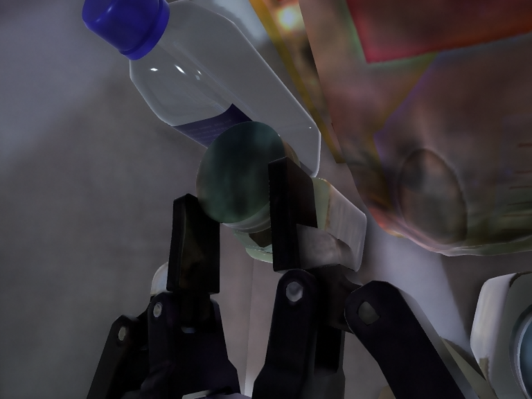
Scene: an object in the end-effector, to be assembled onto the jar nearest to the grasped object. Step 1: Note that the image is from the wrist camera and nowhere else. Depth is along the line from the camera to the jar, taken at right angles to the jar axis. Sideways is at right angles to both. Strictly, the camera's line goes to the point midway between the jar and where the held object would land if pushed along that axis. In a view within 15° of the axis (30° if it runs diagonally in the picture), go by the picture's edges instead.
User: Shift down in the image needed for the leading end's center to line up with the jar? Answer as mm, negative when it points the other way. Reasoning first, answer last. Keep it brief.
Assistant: Leading end at (255, 183), jar at (261, 208)
Gap along the axis ≈ 10.3 mm
Pushed straight on, it lands at (267, 189)
Its miss has a component of 19.7 px up in the image
Scale that way ≈ 2.12 px/mm
Offset = 19.7 / 2.12 = 9.3 mm
So: 9.3

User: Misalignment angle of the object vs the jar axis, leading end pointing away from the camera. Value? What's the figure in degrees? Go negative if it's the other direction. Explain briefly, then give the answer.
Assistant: If it were straight, the object would be seen about 38° from end-on
It's seen about 38° from end-on
Its rear end leans 38 - 38 = 0°
So: 0

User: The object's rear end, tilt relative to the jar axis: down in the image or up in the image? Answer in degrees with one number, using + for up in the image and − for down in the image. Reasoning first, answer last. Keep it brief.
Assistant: Leading end at (255, 183)
10 mm back along its center line: (243, 175)
If it were straight, that would be at (242, 176)
The difference has a component of 1.4 px up in the image
At about 2.4 px/mm, that's 1.4 / 2.4 = 0.6 mm
Its rear end leans asin(0.6 / 10) = 3° that way, so its leading end points down in the image
So: 3
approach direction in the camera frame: [0.51, 0.25, 0.82]
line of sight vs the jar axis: 35°
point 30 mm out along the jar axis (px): (221, 191)
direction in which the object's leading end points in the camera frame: [0.49, 0.30, 0.82]
